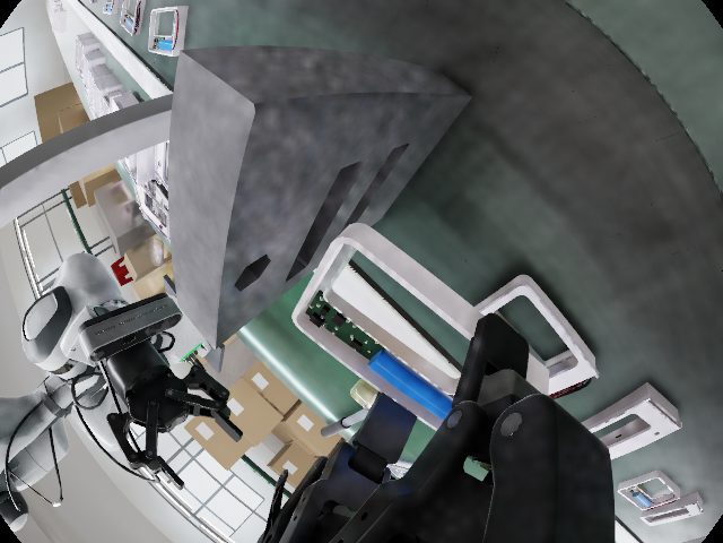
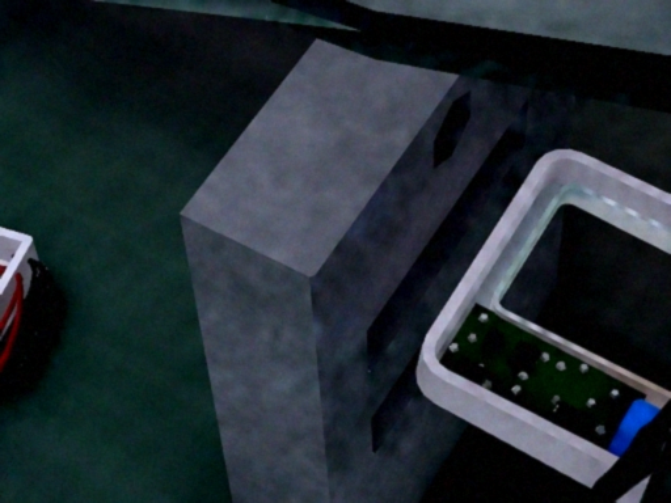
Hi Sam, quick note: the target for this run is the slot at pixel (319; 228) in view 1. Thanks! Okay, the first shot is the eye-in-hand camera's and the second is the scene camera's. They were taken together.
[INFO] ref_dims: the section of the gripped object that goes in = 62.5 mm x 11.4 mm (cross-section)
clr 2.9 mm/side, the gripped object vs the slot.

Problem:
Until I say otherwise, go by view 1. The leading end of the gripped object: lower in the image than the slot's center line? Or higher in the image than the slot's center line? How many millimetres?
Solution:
lower, 14.4 mm
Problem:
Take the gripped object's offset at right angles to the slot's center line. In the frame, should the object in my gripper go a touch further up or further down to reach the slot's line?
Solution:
up
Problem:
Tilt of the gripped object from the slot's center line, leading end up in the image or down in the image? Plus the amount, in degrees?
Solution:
down, 6°
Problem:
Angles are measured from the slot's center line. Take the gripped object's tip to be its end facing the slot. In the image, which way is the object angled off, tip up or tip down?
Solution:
Tip down
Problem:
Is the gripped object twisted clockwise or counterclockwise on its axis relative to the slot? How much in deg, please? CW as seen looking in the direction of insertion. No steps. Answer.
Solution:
clockwise, 2°
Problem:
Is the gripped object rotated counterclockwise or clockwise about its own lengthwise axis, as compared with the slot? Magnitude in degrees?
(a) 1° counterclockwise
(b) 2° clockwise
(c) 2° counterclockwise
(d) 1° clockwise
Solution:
b
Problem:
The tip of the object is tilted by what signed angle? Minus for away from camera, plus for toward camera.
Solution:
+4°
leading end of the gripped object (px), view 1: (315, 275)
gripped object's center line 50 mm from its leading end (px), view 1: (416, 350)
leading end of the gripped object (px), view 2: (479, 259)
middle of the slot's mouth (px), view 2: (450, 233)
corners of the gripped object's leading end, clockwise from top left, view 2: (545, 147), (536, 177), (409, 377), (416, 350)
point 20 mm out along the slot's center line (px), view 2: (534, 272)
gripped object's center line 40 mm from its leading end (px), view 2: (657, 353)
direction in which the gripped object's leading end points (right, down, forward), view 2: [-0.87, -0.46, 0.20]
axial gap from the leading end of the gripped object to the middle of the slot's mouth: 11.9 mm
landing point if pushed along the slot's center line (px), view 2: (428, 236)
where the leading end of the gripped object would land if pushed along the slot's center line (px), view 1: (294, 255)
